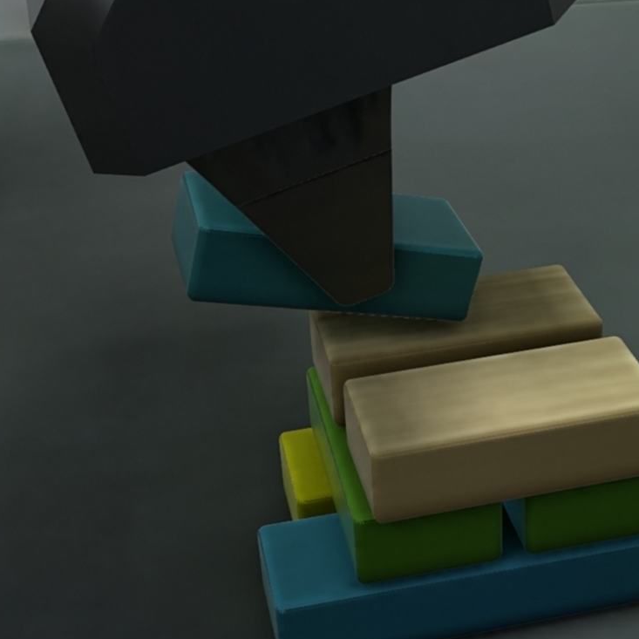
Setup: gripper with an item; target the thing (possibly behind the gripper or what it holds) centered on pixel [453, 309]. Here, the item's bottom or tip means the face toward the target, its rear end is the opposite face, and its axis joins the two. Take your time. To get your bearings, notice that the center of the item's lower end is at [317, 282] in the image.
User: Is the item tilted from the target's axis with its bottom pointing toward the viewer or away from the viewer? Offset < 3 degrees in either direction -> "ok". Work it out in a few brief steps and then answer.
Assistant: If it were straight, the item would be seen about 62° from end-on
It's seen about 64° from end-on
Its rear end leans 64 - 62 = 2° away from the viewer, so its bottom points toward the viewer
Final answer: ok

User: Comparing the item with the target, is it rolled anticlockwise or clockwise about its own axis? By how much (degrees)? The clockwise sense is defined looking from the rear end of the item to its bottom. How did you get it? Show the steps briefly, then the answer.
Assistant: Across its bottom, its midline runs from [177, 270] to [448, 293]
Matched to the target, that would run from [176, 268] to [449, 295]
So it's rolled about 2° anticlockwise
Final answer: Anticlockwise, 2 degrees

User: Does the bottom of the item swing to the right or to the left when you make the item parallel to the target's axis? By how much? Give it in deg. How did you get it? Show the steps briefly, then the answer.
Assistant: Bottom at [317, 282]
10 mm back along its center line: [327, 237]
If it were straight, that would be at [313, 237]
The difference has a component of 13.7 px to the right
At about 5.15 px/mm, that's 13.7 / 5.15 = 2.7 mm
Its rear end leans asin(2.7 / 10) = 16° that way, so its bottom points to the left
Final answer: Right, 16 degrees

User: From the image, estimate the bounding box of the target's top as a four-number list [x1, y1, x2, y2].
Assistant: [306, 260, 606, 363]

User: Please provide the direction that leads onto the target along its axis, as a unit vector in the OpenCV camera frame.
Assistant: [0.03, 0.87, 0.49]

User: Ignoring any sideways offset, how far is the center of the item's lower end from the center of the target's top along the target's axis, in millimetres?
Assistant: 9.4 mm

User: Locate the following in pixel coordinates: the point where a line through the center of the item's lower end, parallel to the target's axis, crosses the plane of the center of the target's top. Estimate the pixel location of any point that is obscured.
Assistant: [320, 323]

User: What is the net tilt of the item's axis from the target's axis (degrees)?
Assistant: 16 degrees
